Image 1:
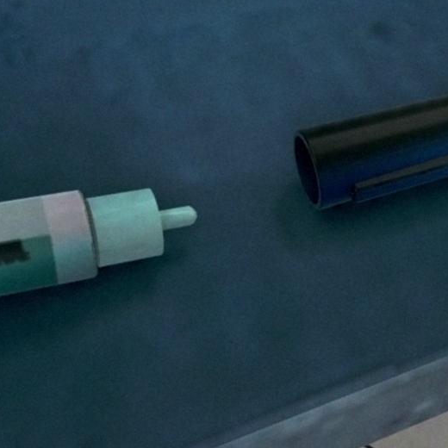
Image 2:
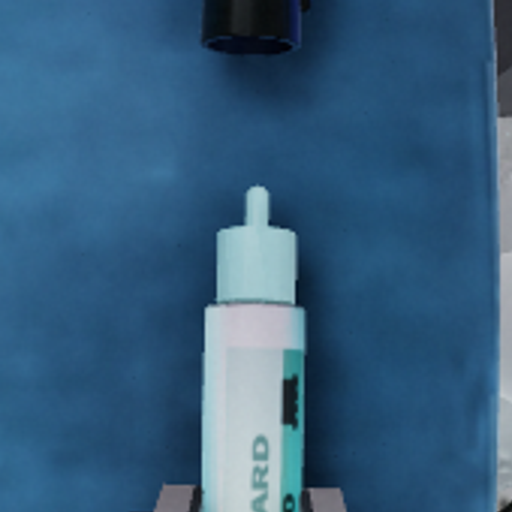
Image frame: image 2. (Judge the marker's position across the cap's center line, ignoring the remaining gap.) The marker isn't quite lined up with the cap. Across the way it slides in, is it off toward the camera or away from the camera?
away
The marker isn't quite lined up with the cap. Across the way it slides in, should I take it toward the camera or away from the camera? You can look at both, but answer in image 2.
toward
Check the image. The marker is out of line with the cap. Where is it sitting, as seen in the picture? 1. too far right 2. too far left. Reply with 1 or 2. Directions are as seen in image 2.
1
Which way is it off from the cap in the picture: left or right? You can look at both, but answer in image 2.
Right
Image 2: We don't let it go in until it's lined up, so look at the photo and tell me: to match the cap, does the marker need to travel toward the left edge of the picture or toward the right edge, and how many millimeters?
Toward the left edge, 1.7 mm
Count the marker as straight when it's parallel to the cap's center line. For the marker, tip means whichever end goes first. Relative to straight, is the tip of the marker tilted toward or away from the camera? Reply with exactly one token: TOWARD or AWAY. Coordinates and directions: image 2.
AWAY
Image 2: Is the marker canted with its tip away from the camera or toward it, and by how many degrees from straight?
Tip away from the camera, 9°
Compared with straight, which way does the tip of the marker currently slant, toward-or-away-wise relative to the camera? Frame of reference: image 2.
Away from the camera
